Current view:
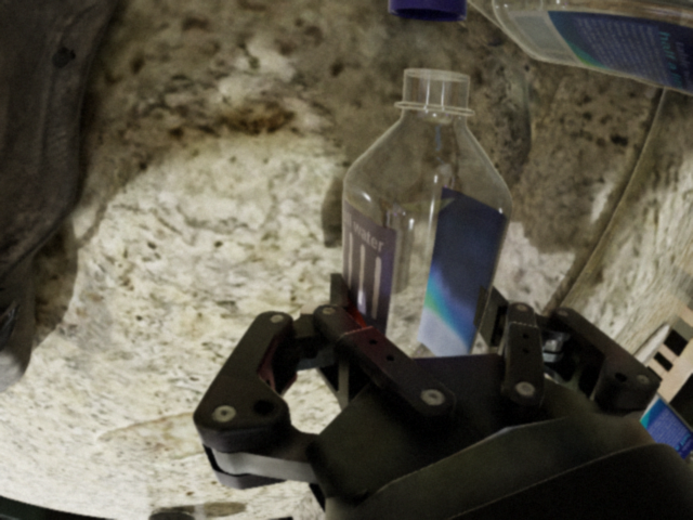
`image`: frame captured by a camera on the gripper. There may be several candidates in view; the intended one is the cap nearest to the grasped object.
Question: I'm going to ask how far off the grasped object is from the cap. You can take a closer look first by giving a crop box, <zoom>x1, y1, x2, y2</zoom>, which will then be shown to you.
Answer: <zoom>220, 0, 570, 350</zoom>
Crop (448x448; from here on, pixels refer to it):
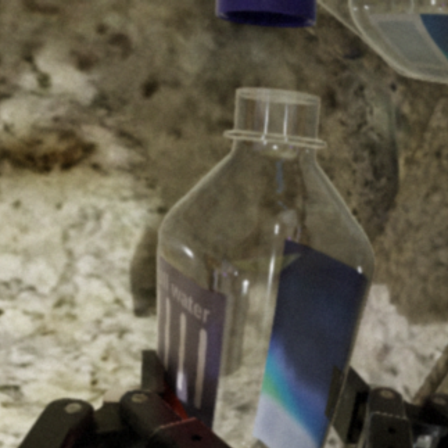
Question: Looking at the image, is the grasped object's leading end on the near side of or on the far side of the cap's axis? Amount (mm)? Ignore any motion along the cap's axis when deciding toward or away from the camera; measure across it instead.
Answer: Hard to tell from this view: somewhere between 13.0 mm to the near side and 1.0 mm to the near side. I'd look again from closer, or from another side.
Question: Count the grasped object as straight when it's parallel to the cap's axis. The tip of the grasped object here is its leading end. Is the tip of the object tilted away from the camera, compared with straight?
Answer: Yes
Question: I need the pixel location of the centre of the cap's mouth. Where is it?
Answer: (265, 18)
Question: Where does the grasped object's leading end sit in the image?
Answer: (278, 93)
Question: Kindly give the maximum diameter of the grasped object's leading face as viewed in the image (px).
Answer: 84 px
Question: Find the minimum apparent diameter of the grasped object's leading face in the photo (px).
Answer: 8 px
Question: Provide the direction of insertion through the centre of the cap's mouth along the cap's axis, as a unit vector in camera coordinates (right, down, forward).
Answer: [0.01, -0.84, -0.54]
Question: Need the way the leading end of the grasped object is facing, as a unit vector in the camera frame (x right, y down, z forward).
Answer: [0.03, -0.89, -0.46]
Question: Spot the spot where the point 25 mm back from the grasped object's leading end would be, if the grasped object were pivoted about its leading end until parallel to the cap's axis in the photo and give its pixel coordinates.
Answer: (272, 171)
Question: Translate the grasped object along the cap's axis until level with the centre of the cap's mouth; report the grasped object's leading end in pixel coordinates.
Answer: (282, 16)
